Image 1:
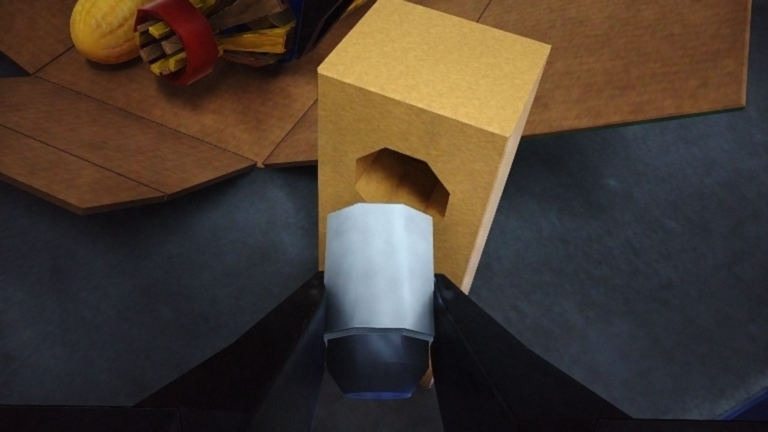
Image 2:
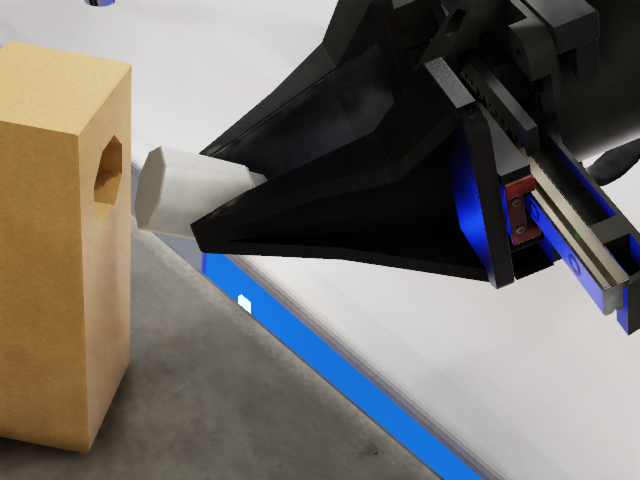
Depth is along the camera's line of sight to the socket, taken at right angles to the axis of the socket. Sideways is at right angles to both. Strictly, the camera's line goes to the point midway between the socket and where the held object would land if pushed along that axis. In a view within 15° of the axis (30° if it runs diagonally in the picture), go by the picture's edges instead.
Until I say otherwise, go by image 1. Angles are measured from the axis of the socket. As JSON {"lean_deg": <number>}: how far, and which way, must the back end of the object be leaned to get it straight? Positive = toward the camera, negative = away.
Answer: {"lean_deg": 13}
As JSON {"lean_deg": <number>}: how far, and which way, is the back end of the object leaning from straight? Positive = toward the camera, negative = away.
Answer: {"lean_deg": -13}
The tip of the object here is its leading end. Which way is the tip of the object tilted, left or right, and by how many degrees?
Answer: Left, 27 degrees
